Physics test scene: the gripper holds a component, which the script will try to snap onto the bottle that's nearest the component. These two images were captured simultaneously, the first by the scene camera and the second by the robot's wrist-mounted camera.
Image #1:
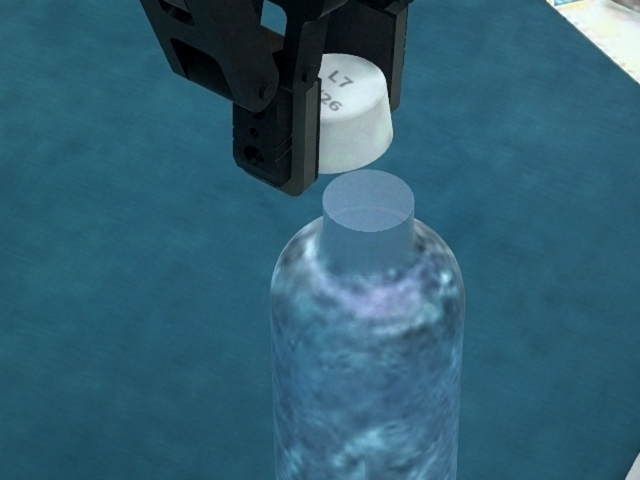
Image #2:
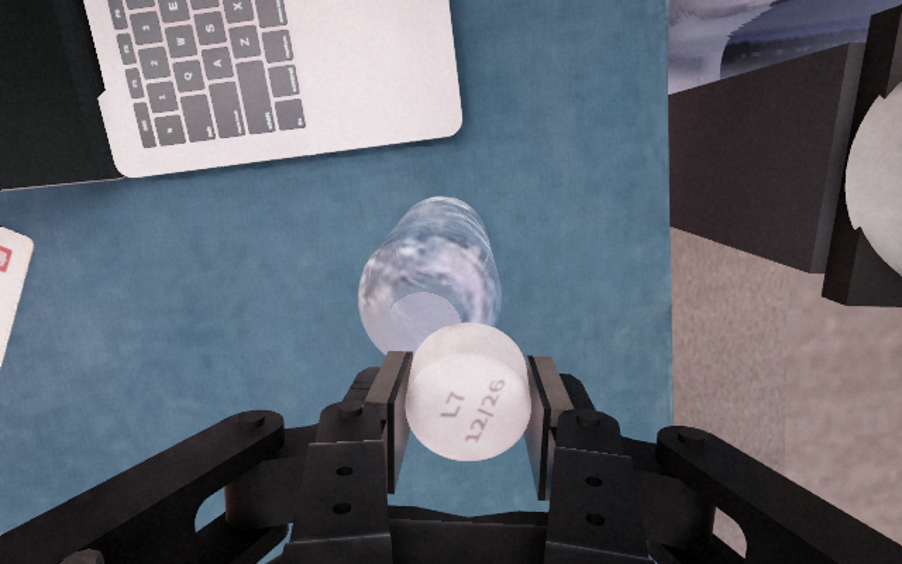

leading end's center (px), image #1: [333, 138]
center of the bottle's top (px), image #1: [368, 200]
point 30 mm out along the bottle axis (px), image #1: [370, 119]
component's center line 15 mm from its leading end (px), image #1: [328, 92]
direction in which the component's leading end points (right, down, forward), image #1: [0.10, 0.78, 0.62]
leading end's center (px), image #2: [468, 374]
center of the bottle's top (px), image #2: [423, 330]
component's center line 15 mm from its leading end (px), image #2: [468, 405]
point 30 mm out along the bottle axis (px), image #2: [416, 363]
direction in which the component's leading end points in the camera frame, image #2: [0.03, -0.36, 0.93]
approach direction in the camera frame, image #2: [0.01, -0.23, 0.97]
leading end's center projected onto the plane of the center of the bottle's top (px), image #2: [466, 336]
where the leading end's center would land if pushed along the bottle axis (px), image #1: [332, 225]
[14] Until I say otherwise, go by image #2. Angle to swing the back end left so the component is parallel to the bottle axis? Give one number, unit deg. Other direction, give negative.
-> -1
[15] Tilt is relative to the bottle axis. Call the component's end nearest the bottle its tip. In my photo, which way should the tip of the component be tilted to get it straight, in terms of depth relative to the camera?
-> Away from the camera
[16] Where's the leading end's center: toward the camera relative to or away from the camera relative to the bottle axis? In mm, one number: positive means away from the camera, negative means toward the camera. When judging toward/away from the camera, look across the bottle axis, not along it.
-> 1.3
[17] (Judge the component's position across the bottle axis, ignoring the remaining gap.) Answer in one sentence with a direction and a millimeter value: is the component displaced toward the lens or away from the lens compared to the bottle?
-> It is displaced 1.3 mm away from the lens.
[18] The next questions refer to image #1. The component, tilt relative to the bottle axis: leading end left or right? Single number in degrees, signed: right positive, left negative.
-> 6
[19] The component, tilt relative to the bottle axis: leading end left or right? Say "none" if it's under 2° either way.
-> right
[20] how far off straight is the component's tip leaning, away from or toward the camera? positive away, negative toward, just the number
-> -5°
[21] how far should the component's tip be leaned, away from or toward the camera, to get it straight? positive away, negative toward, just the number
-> +5°
